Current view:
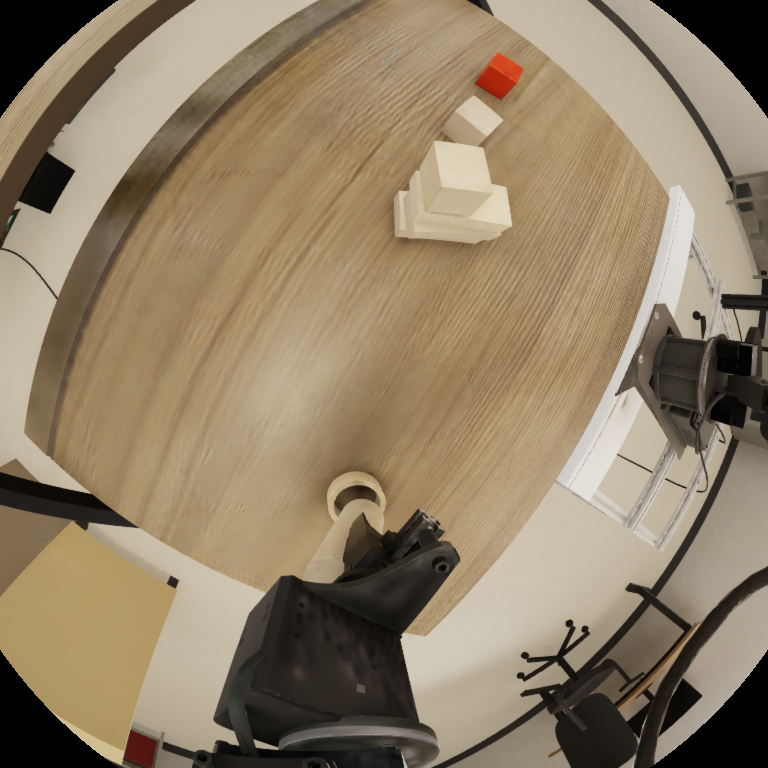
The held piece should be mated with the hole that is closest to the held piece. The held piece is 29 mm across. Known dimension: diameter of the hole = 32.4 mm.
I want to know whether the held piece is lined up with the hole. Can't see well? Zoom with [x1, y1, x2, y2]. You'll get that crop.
[260, 430, 470, 640]
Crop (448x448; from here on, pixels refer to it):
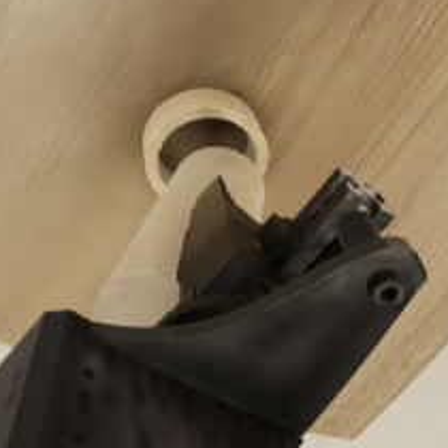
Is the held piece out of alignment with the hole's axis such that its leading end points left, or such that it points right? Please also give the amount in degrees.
Right, 12.4°
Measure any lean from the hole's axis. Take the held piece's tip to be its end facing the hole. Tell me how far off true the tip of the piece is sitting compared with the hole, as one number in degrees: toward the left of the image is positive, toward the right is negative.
-12.4°
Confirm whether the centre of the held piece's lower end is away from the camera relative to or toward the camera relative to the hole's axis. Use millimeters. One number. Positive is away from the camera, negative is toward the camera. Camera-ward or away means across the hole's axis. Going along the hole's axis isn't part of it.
4.2
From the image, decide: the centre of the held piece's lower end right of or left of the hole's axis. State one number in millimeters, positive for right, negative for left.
1.0
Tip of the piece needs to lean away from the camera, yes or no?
No
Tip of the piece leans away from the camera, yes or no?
Yes
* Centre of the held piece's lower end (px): [218, 189]
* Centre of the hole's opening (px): [207, 161]
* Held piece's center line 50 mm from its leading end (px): [192, 254]
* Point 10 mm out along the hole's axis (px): [212, 177]
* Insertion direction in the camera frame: [-0.21, -0.16, 0.96]
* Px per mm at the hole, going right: 3.0
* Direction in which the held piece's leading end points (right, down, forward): [0.06, 0.08, 1.00]
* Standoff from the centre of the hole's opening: 11.6 mm
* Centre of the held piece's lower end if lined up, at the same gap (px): [212, 180]
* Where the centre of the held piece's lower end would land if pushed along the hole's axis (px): [213, 171]
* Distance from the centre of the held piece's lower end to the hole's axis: 4.3 mm
